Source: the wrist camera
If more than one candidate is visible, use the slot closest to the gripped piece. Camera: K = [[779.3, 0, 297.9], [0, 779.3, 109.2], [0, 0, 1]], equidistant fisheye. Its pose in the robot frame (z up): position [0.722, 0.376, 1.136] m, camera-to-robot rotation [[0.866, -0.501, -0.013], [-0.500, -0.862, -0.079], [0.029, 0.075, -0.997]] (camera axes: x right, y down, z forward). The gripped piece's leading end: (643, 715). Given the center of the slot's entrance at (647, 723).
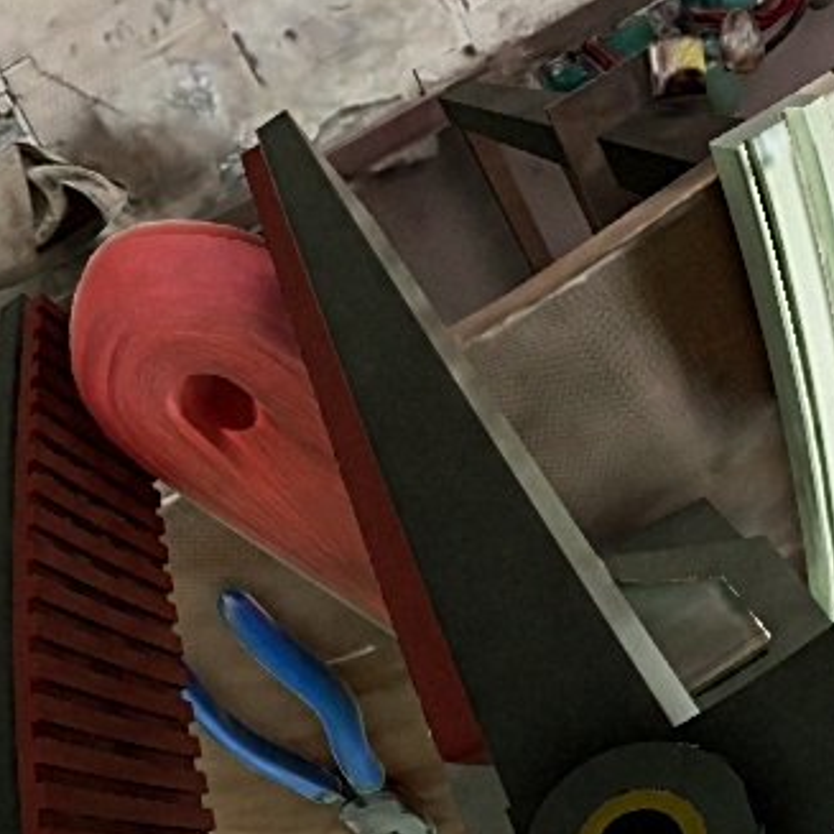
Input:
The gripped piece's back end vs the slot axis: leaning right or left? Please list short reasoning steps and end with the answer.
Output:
Leading end at (643, 715)
50 mm back along its center line: (591, 678)
If it were straight, that would be at (614, 667)
The difference has a component of 25.1 px left
At about 4.3 px/mm, that's 25.1 / 4.3 = 5.8 mm
Its back end leans asin(5.8 / 50) = 7° that way, so its leading end points right
So: Left
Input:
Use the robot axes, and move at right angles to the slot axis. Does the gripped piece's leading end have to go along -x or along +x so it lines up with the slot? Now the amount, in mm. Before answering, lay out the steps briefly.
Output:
Move right ≈ -0.5 mm, along [1.00, 0.01, -0.04]
Move farther from the camera ≈ 1.4 mm, along [-0.05, 0.30, -0.95]
x: -0.5 × 1.0 + 1.4 × -0.05 = -0.6 mm
So: -x, 0.6 mm
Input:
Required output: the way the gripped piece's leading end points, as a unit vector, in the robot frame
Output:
[0.12, -0.95, -0.29]
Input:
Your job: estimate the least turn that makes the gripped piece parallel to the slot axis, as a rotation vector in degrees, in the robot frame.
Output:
[0, 2, -6]
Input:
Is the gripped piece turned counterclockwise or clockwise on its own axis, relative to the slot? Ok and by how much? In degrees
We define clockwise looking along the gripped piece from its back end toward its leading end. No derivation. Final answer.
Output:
Clockwise, 2°
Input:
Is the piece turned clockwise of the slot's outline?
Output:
Yes.
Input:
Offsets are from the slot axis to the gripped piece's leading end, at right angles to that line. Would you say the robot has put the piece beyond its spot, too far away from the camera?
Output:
No
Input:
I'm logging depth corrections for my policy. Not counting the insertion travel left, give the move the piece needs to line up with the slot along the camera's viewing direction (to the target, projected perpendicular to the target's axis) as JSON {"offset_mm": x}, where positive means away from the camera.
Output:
{"offset_mm": 1.4}
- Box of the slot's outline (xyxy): [522, 649, 766, 786]
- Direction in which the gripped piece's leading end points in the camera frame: [0.57, 0.74, 0.36]
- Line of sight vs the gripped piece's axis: 19°
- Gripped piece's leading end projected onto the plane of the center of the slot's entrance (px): (650, 726)
